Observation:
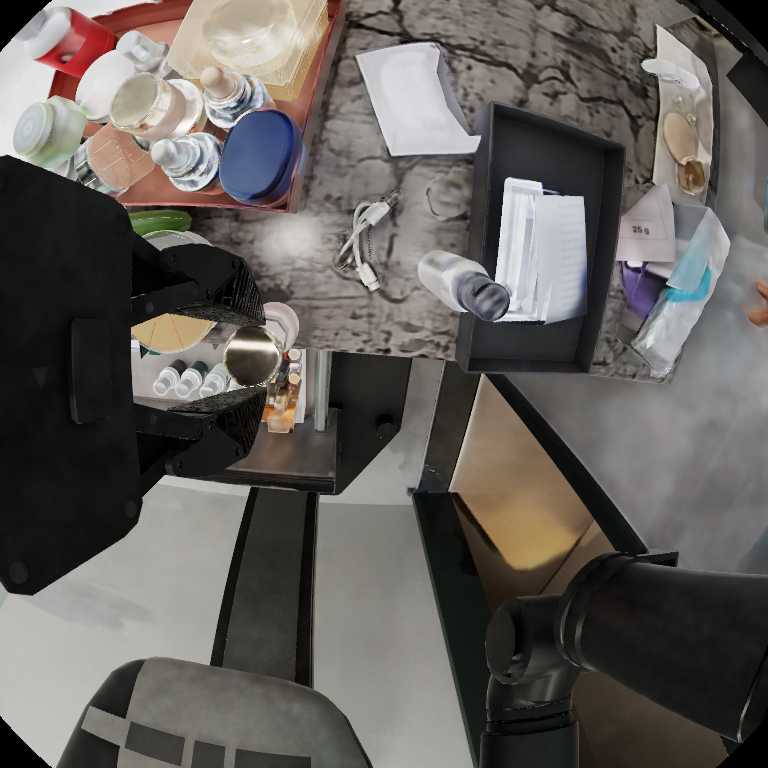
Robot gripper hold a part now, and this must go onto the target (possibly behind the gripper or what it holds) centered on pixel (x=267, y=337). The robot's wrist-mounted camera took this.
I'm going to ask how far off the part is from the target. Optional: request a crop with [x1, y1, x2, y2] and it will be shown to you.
[180, 270, 310, 400]
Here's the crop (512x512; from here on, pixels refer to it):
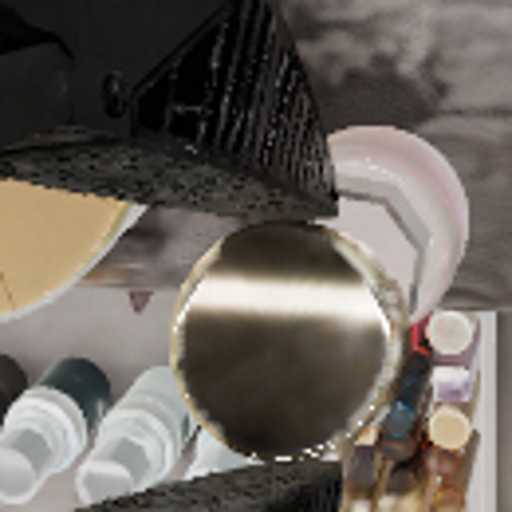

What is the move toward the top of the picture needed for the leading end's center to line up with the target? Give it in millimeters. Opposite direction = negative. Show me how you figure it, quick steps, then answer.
Leading end at [300, 340], target at [343, 267]
Gap along the axis ≈ 30.1 mm
Pushed straight on, it lands at [343, 273]
Its miss has a component of 5.6 px toward the bottom of the picture
Scale that way ≈ 5.76 px/mm
Offset = 5.6 / 5.76 = 1.0 mm
Final answer: 1.0

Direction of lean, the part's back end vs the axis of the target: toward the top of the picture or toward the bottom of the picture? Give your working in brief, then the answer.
Leading end at [300, 340]
10 mm back along its center line: [283, 341]
If it were straight, that would be at [284, 367]
The difference has a component of 24.2 px toward the top of the picture
At about 6.75 px/mm, that's 24.2 / 6.75 = 3.6 mm
Its back end leans asin(3.6 / 10) = 21° that way, so its leading end points toward the bottom of the picture
Final answer: Up
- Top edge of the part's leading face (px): [295, 224]
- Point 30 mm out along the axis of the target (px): [301, 334]
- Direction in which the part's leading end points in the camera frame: [-0.12, -0.09, 0.99]
